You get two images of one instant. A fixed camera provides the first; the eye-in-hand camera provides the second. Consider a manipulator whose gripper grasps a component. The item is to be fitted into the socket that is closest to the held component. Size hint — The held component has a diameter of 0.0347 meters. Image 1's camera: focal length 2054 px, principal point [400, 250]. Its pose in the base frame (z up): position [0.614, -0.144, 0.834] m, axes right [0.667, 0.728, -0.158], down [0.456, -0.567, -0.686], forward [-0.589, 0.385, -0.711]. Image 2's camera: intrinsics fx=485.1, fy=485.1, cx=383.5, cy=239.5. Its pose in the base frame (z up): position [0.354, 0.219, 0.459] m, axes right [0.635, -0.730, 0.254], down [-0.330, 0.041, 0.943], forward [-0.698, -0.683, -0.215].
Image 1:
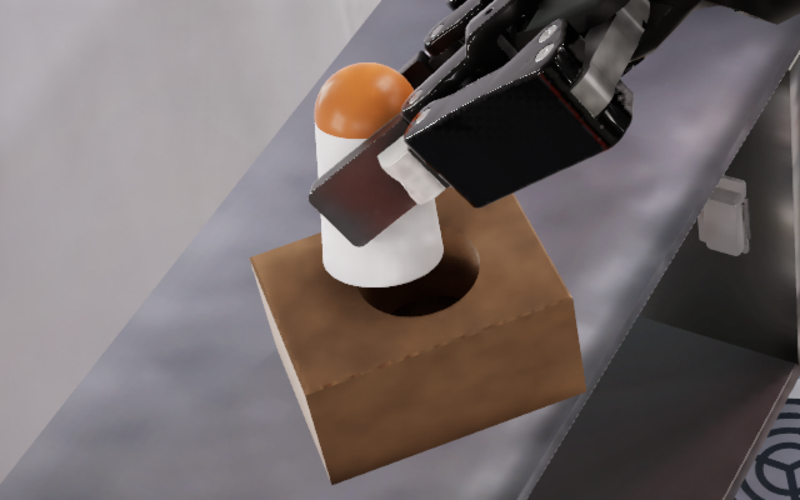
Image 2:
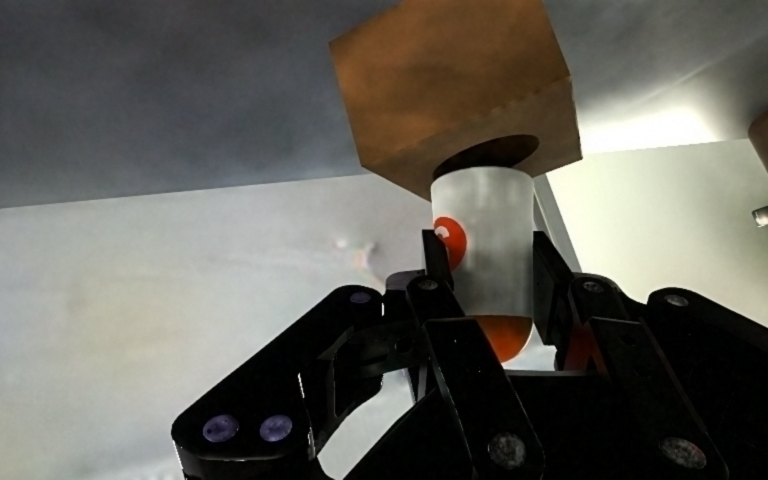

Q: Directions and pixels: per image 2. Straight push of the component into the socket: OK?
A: No. Swing the component's rear end 14° right and 6° away from the camera, pivoting on its leading end. Move the component 3.7 mm right and 8.7 mm towards the camera. Then push it straight in.
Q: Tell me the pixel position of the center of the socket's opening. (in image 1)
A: [417, 269]
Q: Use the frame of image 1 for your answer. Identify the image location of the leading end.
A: [383, 256]
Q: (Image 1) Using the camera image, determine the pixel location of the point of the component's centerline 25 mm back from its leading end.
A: [374, 180]
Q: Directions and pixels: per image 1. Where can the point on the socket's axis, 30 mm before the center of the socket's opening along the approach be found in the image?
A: [401, 196]
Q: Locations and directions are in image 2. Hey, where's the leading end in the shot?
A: [481, 185]
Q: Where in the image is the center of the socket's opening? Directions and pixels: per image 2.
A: [485, 161]
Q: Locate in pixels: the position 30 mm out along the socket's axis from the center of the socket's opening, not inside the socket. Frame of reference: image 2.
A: [513, 247]
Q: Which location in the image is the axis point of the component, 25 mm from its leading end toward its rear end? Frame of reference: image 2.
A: [483, 255]
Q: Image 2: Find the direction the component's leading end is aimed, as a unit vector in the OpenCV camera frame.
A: [0.01, -0.97, 0.25]
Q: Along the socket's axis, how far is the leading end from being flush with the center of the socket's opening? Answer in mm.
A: 4.9 mm
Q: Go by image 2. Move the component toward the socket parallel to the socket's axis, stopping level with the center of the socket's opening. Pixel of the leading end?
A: [476, 172]
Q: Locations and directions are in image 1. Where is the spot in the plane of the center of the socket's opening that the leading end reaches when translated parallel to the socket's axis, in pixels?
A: [386, 268]
